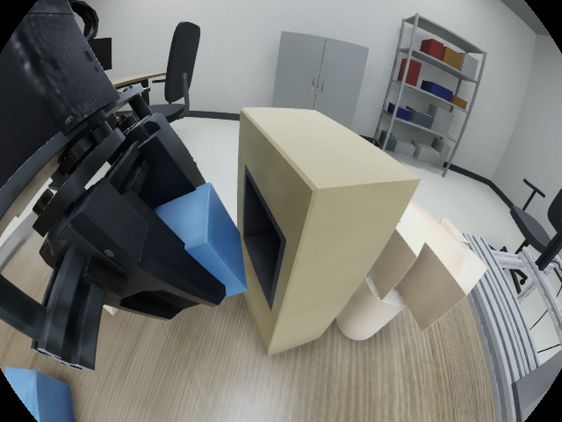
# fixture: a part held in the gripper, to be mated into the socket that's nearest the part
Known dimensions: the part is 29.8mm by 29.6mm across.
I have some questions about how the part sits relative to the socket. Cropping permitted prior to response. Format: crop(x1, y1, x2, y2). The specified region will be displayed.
crop(90, 150, 350, 410)
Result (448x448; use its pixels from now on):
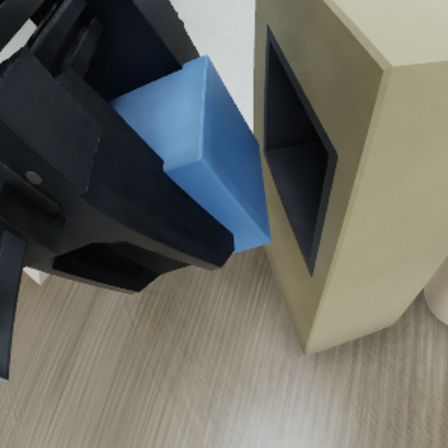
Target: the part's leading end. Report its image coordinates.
(237, 148)
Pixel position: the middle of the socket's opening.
(288, 153)
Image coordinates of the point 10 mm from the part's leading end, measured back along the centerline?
(195, 162)
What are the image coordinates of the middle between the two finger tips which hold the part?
(190, 189)
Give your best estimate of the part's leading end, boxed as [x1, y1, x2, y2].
[201, 52, 272, 243]
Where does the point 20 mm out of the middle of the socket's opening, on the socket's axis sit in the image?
(191, 170)
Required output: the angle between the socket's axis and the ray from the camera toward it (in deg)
76°
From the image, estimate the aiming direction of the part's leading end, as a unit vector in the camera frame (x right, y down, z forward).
[0.94, -0.33, -0.02]
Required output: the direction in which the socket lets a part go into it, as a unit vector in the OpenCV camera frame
[0.92, -0.14, 0.36]
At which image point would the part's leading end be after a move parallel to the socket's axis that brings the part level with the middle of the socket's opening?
(282, 140)
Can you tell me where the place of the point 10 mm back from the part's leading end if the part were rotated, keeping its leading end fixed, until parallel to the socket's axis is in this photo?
(190, 156)
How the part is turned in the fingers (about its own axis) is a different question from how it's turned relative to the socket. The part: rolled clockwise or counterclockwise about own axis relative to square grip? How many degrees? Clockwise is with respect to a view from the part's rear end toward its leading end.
counterclockwise, 1°
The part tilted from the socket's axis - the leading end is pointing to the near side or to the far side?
near side
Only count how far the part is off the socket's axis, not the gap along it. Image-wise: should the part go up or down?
Down
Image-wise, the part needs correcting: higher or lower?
Lower
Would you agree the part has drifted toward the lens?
No
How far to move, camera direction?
2.3 mm toward the camera.
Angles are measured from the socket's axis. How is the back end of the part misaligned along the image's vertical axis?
Tilted down
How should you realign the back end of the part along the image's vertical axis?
Tilt it up
